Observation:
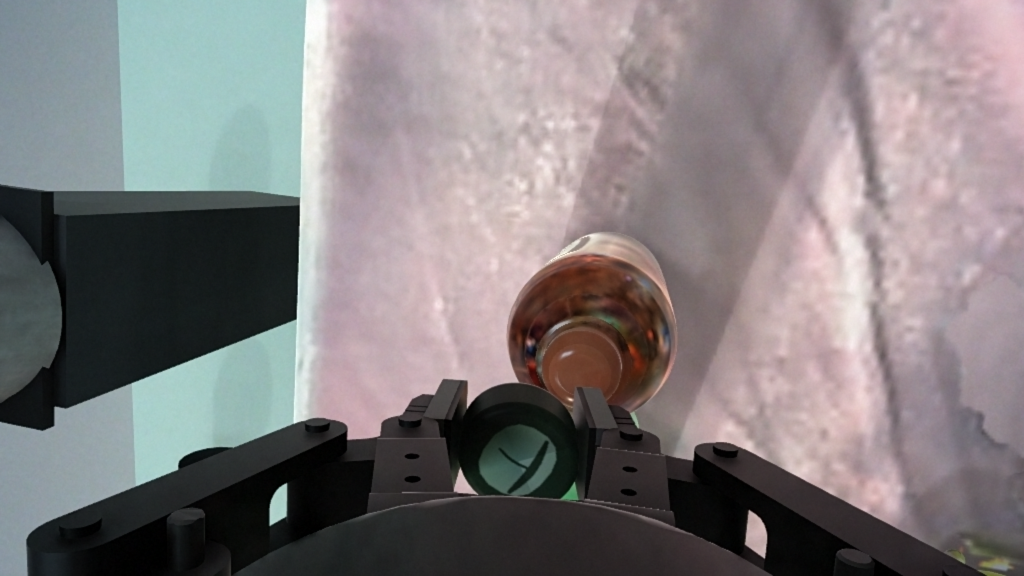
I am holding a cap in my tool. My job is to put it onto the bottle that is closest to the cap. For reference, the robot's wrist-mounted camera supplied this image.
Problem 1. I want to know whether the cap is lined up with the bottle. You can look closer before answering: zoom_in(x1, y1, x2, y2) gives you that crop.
zoom_in(420, 280, 700, 560)
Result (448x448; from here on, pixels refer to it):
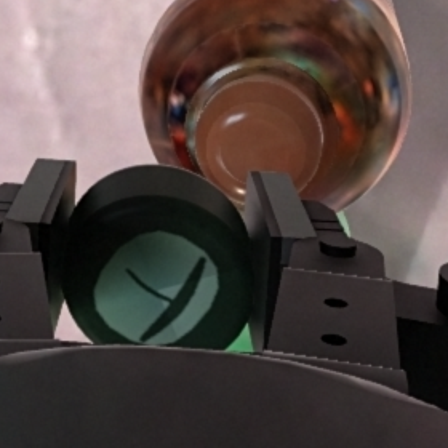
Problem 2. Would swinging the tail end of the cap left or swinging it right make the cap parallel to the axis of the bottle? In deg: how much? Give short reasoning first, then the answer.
Leading end at (157, 242)
10 mm back along its center line: (156, 271)
If it were straight, that would be at (147, 265)
The difference has a component of 10.4 px right
At about 6.29 px/mm, that's 10.4 / 6.29 = 1.7 mm
Its tail end leans asin(1.7 / 10) = 10° that way, so its leading end points left
Answer: 10° left
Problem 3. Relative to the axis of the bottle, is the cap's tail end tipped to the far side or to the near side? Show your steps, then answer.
Leading end at (157, 242)
10 mm back along its center line: (156, 271)
If it were straight, that would be at (147, 265)
The difference has a component of 2.7 px to the far side
At about 5.86 px/mm, that's 2.7 / 5.86 = 0.5 mm
Its tail end leans asin(0.5 / 10) = 3° that way, so its leading end points to the near side
Answer: Far side
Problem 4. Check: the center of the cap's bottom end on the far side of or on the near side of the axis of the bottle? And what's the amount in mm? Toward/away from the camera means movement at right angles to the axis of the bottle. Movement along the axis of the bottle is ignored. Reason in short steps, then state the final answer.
Leading end at (157, 242), bottle at (255, 152)
Gap along the axis ≈ 36.4 mm
Pushed straight on, it lands at (187, 177)
Its miss has a component of 48.0 px to the far side
Scale that way ≈ 4.75 px/mm
Offset = 48.0 / 4.75 = 10.1 mm
Answer: 10.1 mm to the far side
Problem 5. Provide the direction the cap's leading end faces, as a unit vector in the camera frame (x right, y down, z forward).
[0.04, -0.24, 0.97]
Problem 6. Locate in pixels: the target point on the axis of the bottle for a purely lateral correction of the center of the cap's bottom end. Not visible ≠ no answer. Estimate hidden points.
(238, 213)
